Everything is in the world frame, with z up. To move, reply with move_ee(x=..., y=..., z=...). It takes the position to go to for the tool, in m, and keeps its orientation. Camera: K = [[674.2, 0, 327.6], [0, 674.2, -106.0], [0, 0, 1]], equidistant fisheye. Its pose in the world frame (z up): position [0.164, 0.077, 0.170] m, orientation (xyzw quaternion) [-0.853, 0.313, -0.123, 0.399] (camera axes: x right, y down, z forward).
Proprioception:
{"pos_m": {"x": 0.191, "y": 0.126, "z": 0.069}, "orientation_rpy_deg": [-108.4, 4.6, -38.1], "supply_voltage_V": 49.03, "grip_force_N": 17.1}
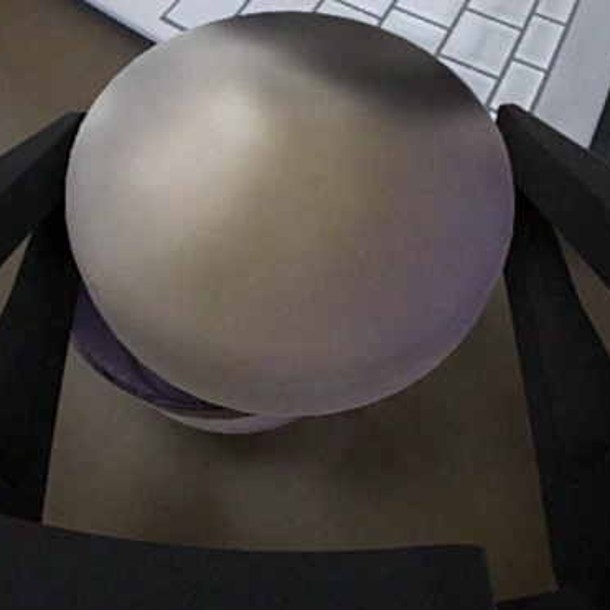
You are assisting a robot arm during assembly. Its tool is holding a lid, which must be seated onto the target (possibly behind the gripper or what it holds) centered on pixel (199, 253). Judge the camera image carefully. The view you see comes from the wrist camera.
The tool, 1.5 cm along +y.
move_ee(x=0.191, y=0.141, z=0.069)
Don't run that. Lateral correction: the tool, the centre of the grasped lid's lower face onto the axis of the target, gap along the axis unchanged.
move_ee(x=0.175, y=0.137, z=0.069)
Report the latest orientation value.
[-108.4, 4.6, -38.1]
